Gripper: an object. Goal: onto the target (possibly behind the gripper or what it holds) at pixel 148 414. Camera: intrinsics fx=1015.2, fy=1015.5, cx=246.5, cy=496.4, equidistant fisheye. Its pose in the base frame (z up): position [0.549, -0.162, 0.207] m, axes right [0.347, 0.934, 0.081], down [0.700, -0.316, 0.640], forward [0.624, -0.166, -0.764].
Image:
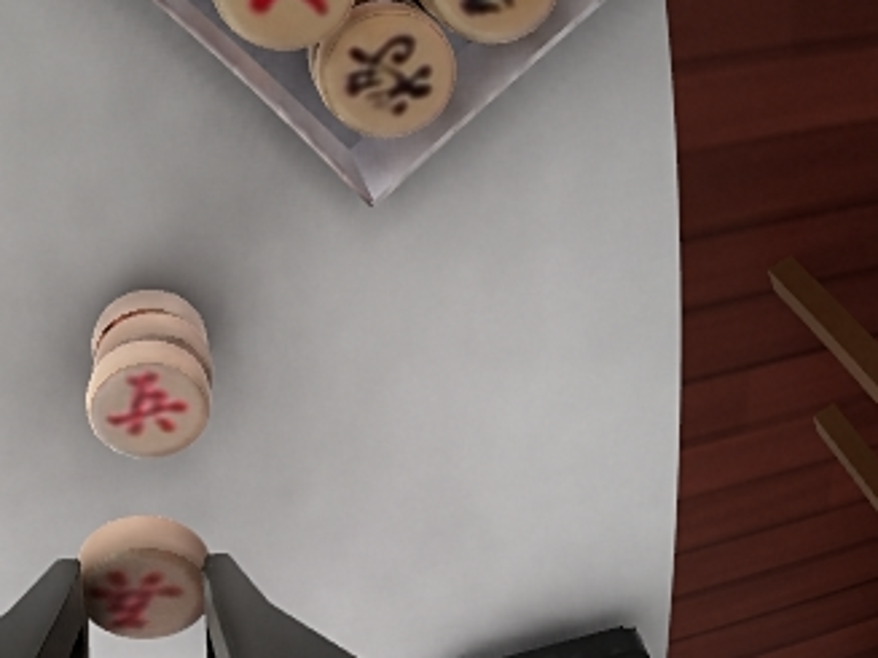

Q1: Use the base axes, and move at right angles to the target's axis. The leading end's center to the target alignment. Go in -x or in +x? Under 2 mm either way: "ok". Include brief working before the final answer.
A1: Move right ≈ 1.2 mm, along [0.40, 0.92, 0.00]
Move away from the camera ≈ -12.4 mm, along [0.92, -0.40, 0.00]
x: 1.2 × 0.4 + -12.4 × 0.92 = -10.9 mm
Answer: -x

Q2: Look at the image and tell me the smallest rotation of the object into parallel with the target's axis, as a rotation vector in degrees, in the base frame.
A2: [-1, -1, 0]

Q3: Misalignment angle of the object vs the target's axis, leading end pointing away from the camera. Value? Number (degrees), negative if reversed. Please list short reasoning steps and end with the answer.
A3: Leading end at (144, 560)
10 mm back along its center line: (144, 598)
If it were straight, that would be at (144, 597)
The difference has a component of 0.7 px away from the camera
At about 3.72 px/mm, that's 0.7 / 3.72 = 0.2 mm
Its back end leans asin(0.2 / 10) = 1° that way, so its leading end points toward the camera
Answer: -1

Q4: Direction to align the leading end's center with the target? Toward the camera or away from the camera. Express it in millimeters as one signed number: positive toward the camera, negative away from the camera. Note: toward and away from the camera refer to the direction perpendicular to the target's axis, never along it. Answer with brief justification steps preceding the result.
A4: Leading end at (144, 560), target at (148, 414)
Gap along the axis ≈ 32.0 mm
Pushed straight on, it lands at (143, 460)
Its miss has a component of 46.2 px away from the camera
Scale that way ≈ 3.73 px/mm
Offset = 46.2 / 3.73 = 12.4 mm
Answer: 12.4

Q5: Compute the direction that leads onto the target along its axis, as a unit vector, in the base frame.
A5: [0.00, 0.00, -1.00]

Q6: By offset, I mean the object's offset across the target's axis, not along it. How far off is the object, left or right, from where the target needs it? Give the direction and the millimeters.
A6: 1.2 mm left

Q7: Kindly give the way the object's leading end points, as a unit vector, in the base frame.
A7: [-0.02, 0.01, -1.00]

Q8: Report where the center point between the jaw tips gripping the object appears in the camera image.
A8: (144, 584)
